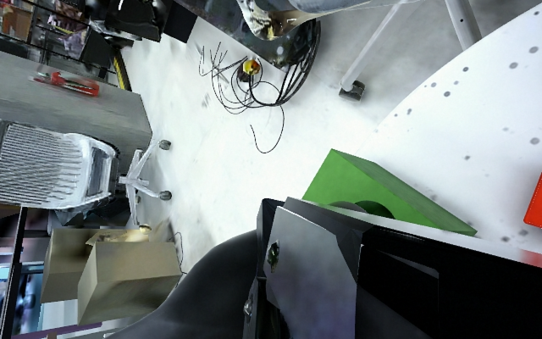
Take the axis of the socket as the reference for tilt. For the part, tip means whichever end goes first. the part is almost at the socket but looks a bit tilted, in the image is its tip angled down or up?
its tip is angled up.
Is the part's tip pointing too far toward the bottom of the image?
No
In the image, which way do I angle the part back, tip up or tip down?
Tip down
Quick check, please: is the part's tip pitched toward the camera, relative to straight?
No
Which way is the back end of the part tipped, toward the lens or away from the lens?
Toward the lens
